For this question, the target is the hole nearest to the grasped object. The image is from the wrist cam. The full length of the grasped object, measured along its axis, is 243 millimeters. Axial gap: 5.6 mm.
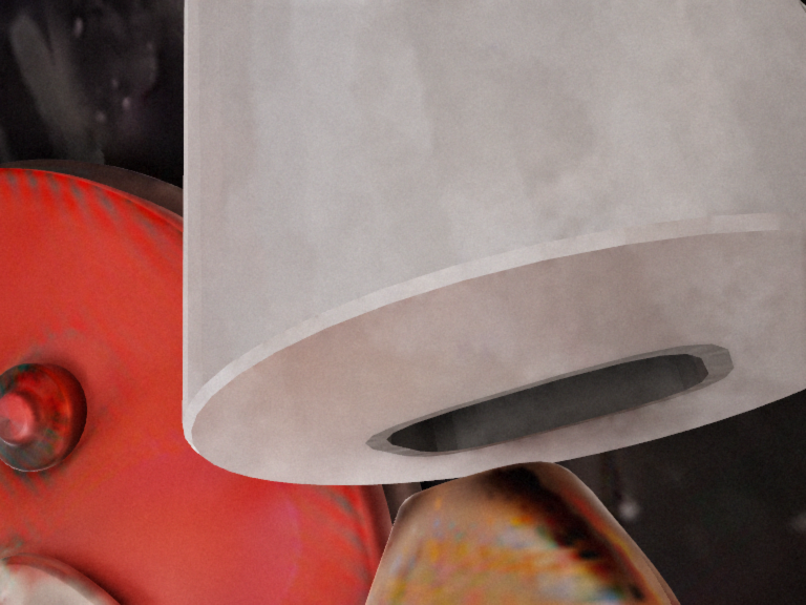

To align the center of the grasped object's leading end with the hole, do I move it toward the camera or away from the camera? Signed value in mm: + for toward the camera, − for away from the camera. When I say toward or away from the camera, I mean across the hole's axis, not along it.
3

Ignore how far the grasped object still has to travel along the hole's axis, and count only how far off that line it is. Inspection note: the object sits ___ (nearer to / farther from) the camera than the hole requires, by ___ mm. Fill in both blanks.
Farther from, 3 mm

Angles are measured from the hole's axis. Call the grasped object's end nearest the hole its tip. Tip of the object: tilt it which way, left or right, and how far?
2° to the left

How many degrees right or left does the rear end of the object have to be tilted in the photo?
2° right.

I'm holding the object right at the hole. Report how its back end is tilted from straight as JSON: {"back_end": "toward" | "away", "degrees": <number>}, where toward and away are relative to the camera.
{"back_end": "toward", "degrees": 14}

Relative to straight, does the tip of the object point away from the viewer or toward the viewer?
away
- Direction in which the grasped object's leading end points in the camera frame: [-0.05, -0.78, 0.62]
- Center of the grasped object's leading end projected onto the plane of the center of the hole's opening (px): (481, 431)
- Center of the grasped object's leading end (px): (493, 490)
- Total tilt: 14°
